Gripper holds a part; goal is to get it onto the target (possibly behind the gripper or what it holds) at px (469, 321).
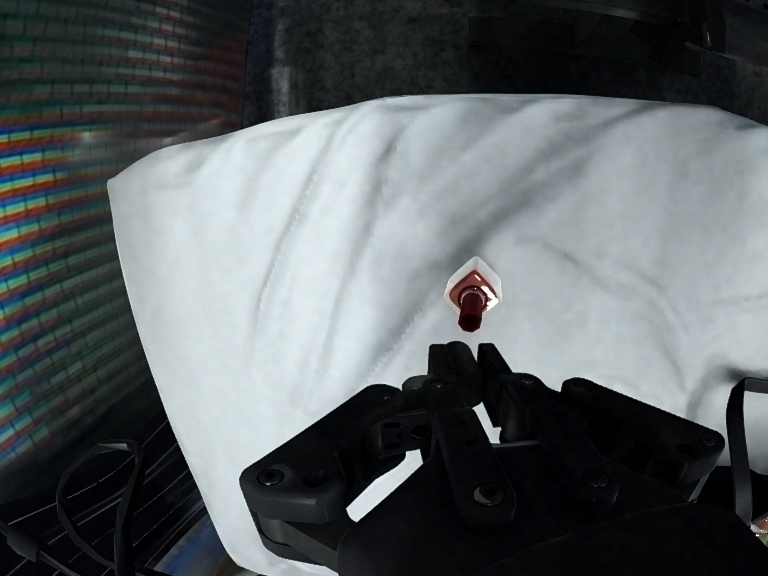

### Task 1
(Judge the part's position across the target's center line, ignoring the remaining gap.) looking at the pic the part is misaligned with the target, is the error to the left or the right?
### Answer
to the left

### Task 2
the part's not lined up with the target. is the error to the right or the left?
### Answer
to the left

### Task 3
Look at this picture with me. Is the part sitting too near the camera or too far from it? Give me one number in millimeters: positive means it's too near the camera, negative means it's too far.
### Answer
-9 mm

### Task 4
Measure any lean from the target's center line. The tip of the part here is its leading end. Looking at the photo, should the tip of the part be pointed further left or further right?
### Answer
It should be pointed further right.

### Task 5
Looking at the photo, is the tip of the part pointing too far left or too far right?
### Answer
It's pointing too far left.

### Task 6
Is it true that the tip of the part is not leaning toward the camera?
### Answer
Yes

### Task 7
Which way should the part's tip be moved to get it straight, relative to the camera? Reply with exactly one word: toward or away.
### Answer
toward

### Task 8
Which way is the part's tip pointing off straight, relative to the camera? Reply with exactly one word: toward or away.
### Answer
away
